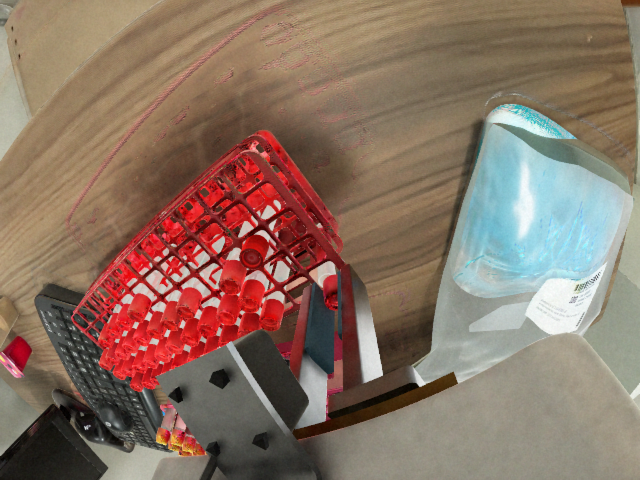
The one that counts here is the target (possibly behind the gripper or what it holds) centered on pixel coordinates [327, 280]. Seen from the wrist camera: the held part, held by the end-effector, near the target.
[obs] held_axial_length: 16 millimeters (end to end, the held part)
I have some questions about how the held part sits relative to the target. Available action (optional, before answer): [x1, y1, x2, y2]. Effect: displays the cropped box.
[280, 240, 380, 340]
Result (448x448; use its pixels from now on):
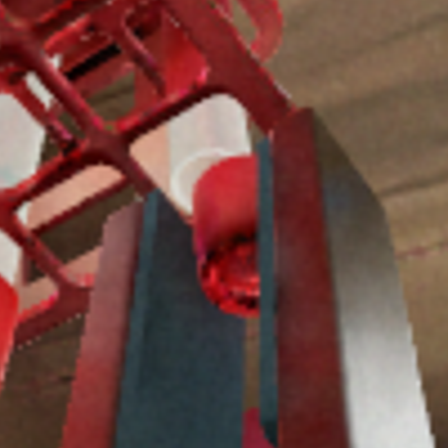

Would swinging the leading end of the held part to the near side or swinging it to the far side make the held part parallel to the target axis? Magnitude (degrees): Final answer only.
2° to the far side

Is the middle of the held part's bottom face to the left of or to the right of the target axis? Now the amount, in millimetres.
4.3 mm right

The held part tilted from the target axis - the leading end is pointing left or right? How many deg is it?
1° right
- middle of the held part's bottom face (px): [246, 195]
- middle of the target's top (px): [212, 183]
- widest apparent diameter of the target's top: 85 px
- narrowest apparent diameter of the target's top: 67 px
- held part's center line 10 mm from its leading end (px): [251, 245]
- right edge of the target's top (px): [255, 178]
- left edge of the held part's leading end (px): [191, 201]
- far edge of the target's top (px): [216, 216]
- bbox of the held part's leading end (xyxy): [191, 152, 300, 237]
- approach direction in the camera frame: [-0.04, -0.48, 0.88]
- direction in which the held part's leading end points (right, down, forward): [-0.03, -0.51, 0.86]
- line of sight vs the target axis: 37°
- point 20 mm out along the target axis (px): [222, 281]
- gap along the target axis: 2.3 mm
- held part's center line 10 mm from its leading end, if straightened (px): [252, 243]
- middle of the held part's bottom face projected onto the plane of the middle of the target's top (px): [244, 185]
